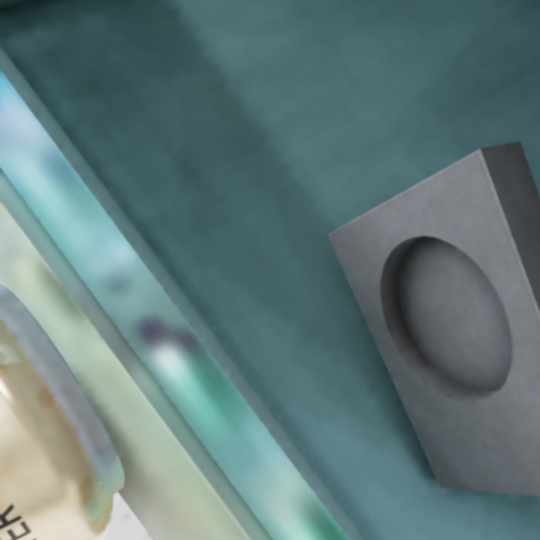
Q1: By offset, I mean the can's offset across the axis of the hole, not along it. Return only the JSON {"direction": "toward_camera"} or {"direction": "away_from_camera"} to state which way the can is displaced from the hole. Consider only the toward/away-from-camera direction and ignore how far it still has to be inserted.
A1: {"direction": "toward_camera"}

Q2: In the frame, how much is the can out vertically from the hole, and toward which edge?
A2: 25.5 mm, toward the top edge
